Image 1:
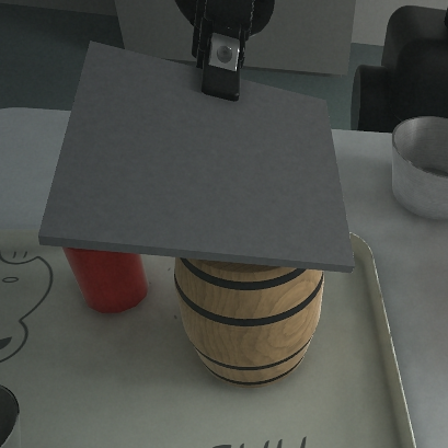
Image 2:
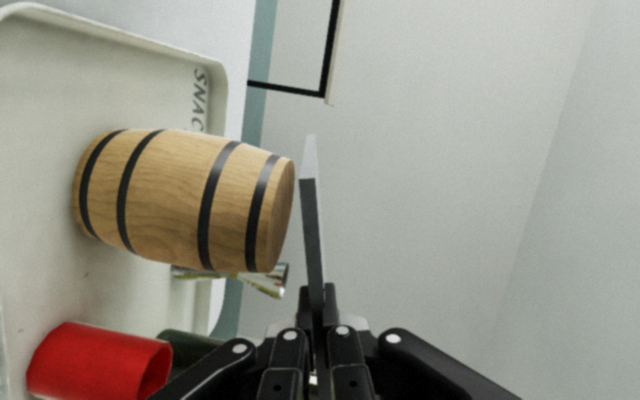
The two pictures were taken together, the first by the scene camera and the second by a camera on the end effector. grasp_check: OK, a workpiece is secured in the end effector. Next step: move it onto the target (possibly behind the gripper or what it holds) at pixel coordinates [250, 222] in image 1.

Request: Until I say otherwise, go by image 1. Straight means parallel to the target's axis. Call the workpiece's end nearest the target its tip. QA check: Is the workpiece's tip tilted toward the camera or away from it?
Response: The tip is tilted 8.1° away from the camera.
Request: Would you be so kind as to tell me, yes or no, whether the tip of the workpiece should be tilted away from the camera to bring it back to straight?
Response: No
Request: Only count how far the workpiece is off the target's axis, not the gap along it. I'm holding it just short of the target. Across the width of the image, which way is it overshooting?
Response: To the left.
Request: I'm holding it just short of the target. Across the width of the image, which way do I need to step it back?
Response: To the right.
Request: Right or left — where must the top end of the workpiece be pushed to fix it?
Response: It must be pushed to the left.
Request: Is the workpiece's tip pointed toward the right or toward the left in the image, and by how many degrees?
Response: Toward the left, 12.6°
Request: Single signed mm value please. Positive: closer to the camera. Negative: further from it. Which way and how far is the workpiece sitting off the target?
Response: -23.2
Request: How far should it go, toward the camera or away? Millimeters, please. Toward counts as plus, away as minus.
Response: +23.2 mm
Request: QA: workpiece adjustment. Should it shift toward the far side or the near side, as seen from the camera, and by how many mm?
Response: Near side, 23.2 mm
